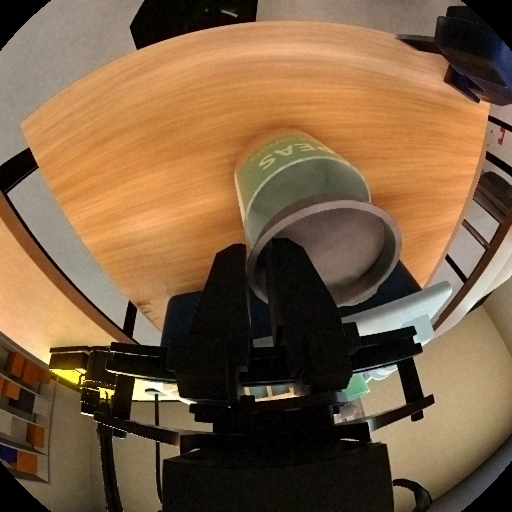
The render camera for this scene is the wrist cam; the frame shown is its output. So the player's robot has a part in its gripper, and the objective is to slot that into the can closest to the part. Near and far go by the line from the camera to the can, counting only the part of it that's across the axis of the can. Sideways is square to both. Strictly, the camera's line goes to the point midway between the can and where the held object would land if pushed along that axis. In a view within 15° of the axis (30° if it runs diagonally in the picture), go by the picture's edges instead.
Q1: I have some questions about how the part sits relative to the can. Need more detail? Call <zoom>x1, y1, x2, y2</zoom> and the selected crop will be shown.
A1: <zoom>190, 130, 430, 370</zoom>
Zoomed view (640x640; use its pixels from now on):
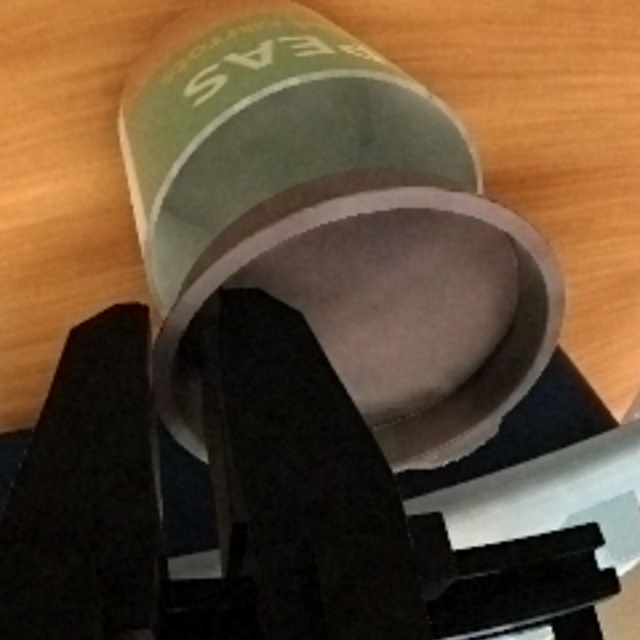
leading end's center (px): (354, 326)
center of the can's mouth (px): (327, 244)
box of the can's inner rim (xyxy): [151, 78, 477, 367]
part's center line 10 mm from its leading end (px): (369, 372)
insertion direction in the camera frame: [-0.15, -0.68, 0.72]
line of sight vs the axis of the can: 41°
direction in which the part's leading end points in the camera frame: [-0.04, -0.72, 0.69]
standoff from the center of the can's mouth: 14 mm
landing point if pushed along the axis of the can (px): (325, 274)

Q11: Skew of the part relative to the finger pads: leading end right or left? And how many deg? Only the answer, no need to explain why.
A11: 0°

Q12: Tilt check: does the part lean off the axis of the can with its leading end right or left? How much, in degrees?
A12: right, 7°

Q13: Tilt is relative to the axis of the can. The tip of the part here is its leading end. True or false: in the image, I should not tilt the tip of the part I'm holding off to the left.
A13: False

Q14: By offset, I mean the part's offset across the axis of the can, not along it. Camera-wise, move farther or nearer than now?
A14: Nearer

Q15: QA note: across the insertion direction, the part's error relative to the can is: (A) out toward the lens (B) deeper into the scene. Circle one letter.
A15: B

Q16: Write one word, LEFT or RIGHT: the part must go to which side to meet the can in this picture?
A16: RIGHT
